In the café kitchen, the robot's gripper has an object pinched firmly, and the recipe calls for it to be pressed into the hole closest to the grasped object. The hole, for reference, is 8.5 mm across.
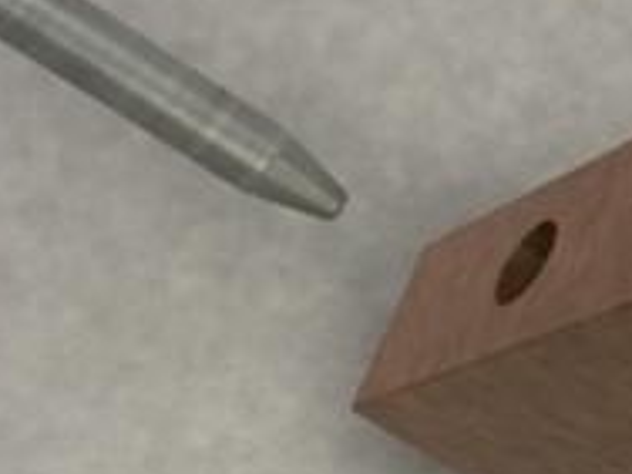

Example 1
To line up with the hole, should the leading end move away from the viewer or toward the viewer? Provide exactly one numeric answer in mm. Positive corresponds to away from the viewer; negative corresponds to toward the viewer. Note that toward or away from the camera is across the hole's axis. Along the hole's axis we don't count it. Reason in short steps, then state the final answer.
Leading end at (339, 208), hole at (525, 262)
Gap along the axis ≈ 17.1 mm
Pushed straight in, it lands at (511, 318)
Its miss has a component of 18.3 px toward the viewer
Scale that way ≈ 4.15 px/mm
Offset = 18.3 / 4.15 = 4.4 mm
Final answer: 4.4
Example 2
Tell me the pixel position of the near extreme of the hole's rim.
(540, 271)
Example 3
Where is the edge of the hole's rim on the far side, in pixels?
(511, 254)
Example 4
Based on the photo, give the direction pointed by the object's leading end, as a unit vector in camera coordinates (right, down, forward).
[0.78, 0.51, 0.36]
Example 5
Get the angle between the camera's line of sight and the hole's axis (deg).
70 deg
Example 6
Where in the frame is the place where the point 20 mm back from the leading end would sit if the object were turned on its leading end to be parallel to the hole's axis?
(118, 66)
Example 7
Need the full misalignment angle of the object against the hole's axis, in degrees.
0 deg
